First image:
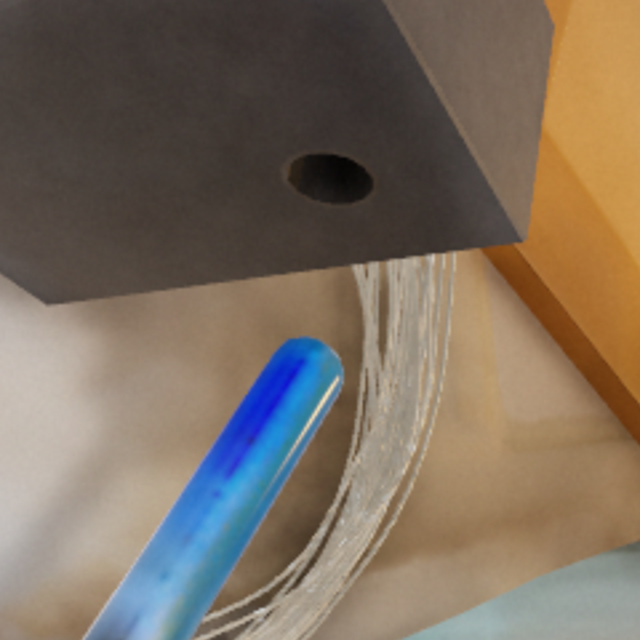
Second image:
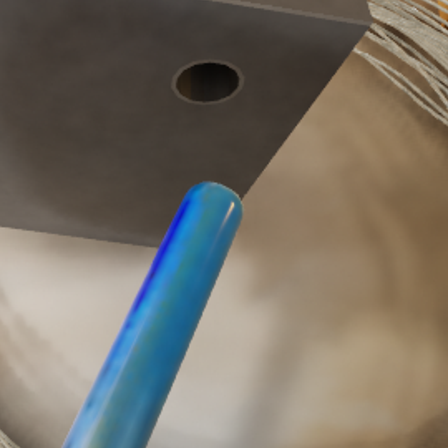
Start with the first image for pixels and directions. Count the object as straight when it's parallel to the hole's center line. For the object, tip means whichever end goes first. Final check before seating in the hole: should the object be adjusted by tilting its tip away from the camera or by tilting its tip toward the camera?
It should be adjusted by tilting its tip 16.3° toward the camera.
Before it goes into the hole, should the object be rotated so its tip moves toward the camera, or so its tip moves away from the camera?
It should be rotated so its tip moves toward the camera.
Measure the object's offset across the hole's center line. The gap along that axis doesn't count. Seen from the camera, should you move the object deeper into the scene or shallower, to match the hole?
Deeper
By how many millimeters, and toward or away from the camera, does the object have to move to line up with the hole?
2 mm away from the camera.
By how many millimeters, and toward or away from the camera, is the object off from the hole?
2 mm toward the camera.
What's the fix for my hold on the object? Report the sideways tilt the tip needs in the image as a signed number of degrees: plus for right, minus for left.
-17.6°
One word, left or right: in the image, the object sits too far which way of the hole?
right
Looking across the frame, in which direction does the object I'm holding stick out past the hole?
To the right.
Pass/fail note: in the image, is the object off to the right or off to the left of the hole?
Off to the right
